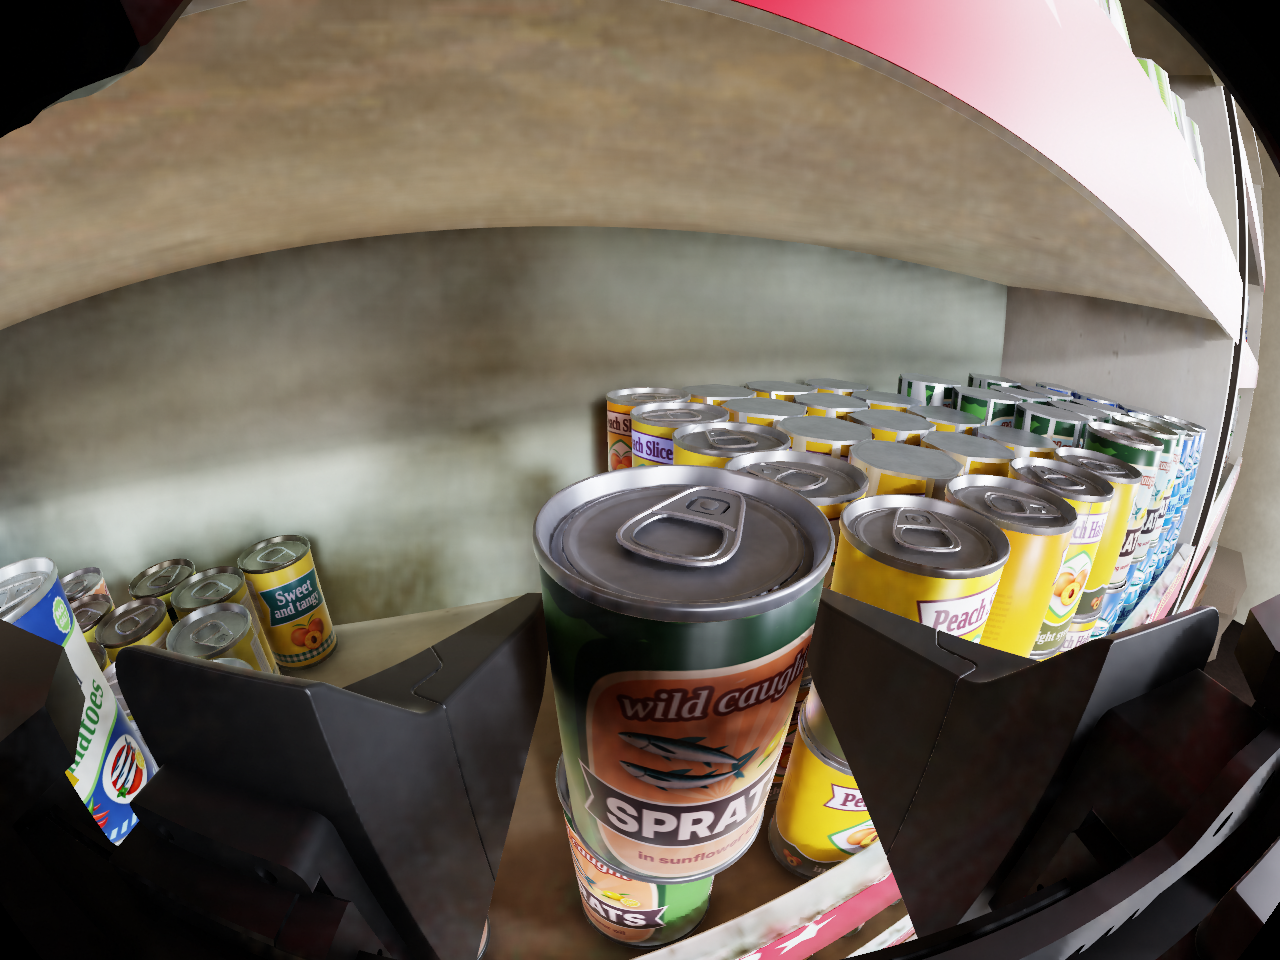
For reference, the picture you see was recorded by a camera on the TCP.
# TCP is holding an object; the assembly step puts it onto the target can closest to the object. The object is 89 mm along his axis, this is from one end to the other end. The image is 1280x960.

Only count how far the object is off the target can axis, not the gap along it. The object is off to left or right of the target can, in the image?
Right
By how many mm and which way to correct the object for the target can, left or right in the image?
6.3 mm left
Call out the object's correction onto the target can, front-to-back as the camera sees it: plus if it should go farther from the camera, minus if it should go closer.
+13.1 mm
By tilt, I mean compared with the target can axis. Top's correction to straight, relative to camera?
2.9° away from the camera.
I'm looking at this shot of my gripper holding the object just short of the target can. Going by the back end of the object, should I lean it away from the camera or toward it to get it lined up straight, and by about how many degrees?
Away from the camera, 2.9°
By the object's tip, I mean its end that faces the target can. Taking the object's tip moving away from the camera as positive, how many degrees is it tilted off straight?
2.9°
